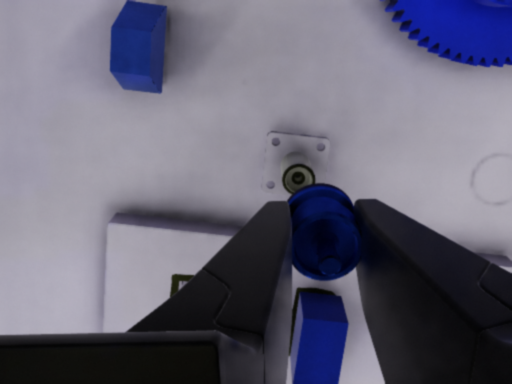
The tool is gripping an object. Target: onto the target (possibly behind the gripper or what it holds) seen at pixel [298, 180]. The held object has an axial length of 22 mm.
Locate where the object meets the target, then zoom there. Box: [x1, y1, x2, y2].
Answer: [260, 150, 420, 310]
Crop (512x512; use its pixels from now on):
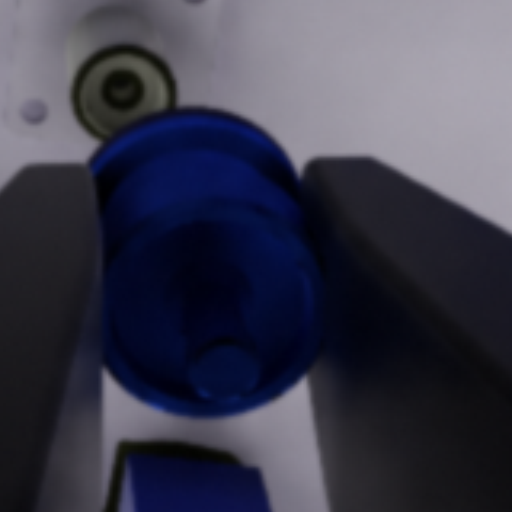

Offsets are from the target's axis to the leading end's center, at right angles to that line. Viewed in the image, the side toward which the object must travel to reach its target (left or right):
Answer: Left

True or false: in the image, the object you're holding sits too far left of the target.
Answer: False

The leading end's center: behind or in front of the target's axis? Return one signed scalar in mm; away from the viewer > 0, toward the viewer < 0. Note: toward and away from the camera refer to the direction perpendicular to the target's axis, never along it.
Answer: 0

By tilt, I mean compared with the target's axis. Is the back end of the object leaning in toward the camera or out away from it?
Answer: away

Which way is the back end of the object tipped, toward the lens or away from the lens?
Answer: Away from the lens
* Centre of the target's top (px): x=124, y=97
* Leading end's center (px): x=186, y=210
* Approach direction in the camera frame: [0.01, -0.29, 0.96]
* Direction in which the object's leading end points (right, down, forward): [0.01, -0.33, 0.94]

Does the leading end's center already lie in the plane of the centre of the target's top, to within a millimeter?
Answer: No
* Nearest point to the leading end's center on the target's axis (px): x=152, y=226
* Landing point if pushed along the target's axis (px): x=151, y=85
